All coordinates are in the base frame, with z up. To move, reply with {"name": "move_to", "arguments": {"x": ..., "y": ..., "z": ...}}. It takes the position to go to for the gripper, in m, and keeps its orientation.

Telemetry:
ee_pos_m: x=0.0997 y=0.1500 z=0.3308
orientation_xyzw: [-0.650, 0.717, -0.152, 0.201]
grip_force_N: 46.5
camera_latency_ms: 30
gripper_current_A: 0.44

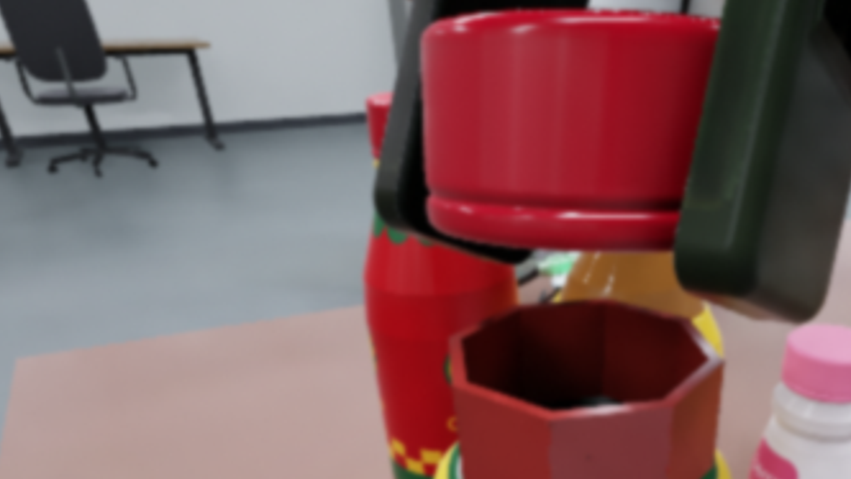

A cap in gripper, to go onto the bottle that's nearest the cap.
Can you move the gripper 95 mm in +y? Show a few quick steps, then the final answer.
Now at x=0.0997 y=0.1500 z=0.3308
Move by x=0.0000 y=0.0950 z=0.0000
x: 0.0997 + 0.0000 = 0.0997
y: 0.1500 + 0.0950 = 0.2450
z: 0.3308 + 0.0000 = 0.3308
Answer: {"name": "move_to", "arguments": {"x": 0.0997, "y": 0.2450, "z": 0.3308}}

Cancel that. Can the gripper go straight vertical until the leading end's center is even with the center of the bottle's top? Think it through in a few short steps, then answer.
Now at x=0.0997 y=0.1500 z=0.3308
Move by x=0.0000 y=0.0000 z=-0.0112
x: 0.0997 + 0.0000 = 0.0997
y: 0.1500 + 0.0000 = 0.1500
z: 0.3308 - 0.0112 = 0.3196
Answer: {"name": "move_to", "arguments": {"x": 0.0997, "y": 0.1500, "z": 0.3196}}
